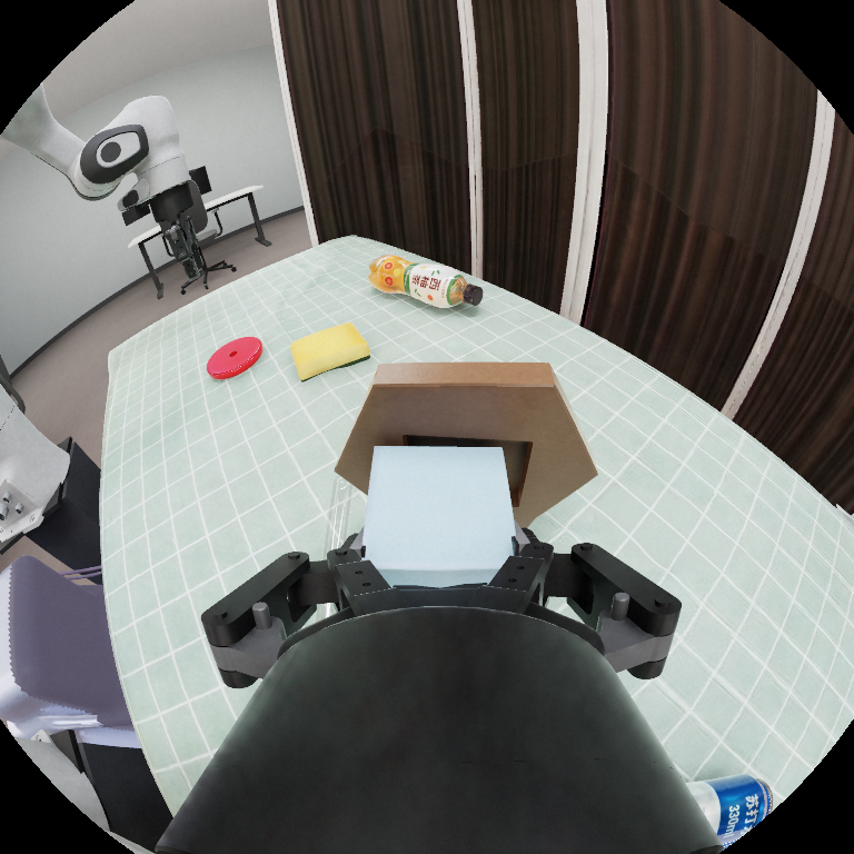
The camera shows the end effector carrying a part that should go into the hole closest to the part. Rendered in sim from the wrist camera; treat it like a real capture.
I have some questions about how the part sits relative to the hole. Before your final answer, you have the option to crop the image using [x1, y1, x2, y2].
[330, 320, 660, 650]
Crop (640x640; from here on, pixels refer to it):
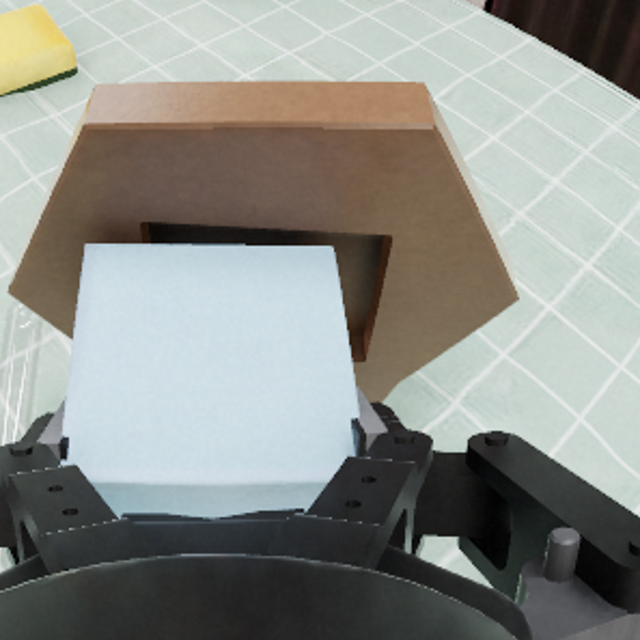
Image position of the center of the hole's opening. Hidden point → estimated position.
(261, 302)
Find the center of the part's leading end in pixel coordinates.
(208, 317)
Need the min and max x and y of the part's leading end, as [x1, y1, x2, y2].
[72, 232, 335, 379]
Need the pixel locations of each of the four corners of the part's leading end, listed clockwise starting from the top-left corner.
(72, 241), (335, 232), (315, 373), (112, 379)
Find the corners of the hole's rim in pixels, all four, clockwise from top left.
(126, 223), (396, 224), (365, 362), (159, 358)
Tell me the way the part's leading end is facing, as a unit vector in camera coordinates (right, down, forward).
[0.01, -0.71, 0.71]
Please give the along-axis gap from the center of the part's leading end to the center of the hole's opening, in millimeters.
4.1 mm
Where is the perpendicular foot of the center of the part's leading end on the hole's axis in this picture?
(261, 313)
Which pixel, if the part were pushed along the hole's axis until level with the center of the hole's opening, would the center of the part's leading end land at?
(209, 306)
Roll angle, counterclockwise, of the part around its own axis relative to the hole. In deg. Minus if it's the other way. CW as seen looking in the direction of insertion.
-1
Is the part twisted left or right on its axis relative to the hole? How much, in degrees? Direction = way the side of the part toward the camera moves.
Right, 1 degree
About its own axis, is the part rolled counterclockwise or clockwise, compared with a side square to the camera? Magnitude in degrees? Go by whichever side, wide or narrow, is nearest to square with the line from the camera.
Counterclockwise, 2 degrees
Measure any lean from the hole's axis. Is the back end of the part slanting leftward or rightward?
It slants rightward.
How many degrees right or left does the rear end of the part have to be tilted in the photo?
5° left.
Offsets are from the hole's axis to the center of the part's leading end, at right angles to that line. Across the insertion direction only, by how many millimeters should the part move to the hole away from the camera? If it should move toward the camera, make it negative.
-3.7 mm
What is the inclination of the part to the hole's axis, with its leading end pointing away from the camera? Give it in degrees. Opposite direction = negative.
3
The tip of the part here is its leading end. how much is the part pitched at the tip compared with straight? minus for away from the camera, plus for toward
-3°
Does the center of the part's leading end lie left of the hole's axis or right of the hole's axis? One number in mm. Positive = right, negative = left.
-15.8
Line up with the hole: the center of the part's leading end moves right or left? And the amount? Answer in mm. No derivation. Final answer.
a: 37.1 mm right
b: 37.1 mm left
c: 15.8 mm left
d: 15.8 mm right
d
